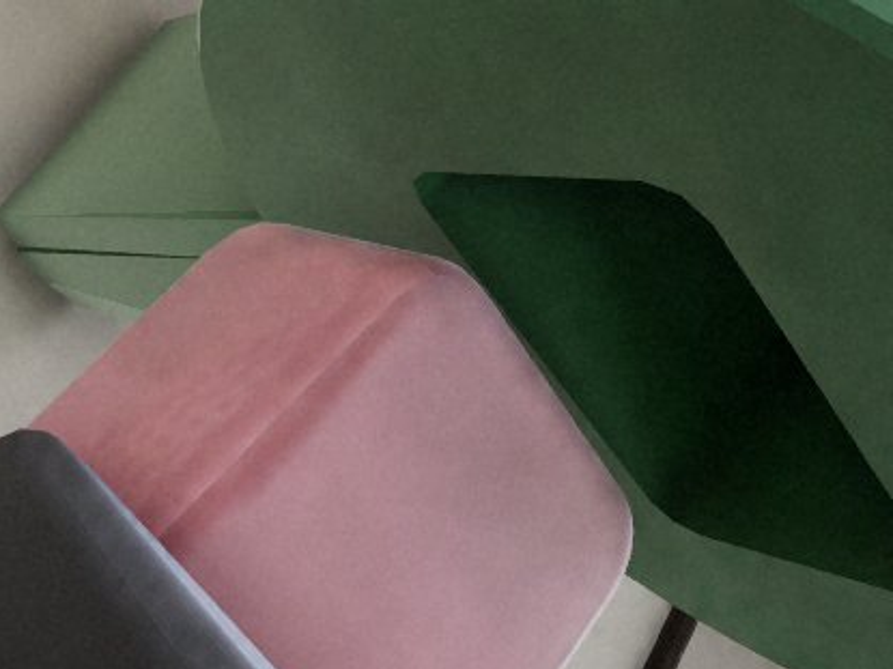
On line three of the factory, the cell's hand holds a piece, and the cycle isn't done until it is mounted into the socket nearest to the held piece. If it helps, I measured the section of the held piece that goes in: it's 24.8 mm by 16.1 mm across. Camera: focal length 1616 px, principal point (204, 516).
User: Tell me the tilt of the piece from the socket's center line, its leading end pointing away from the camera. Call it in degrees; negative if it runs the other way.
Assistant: -1
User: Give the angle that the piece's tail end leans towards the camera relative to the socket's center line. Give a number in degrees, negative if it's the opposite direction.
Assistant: -1
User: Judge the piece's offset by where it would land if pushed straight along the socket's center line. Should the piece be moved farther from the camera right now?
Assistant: No
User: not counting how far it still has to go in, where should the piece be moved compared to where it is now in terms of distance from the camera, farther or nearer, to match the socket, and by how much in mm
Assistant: nearer, 3.8 mm
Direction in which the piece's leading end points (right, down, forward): [0.63, -0.76, 0.16]
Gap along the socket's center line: 3.7 mm
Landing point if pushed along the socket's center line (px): (506, 300)
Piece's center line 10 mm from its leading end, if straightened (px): (337, 509)
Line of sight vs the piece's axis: 71°
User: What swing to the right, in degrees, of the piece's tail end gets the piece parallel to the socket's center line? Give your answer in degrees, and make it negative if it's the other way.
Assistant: 0
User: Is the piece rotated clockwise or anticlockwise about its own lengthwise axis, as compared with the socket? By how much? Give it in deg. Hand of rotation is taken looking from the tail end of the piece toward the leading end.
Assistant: 5° clockwise
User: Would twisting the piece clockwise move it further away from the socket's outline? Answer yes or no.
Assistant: Yes
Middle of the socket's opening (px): (676, 388)
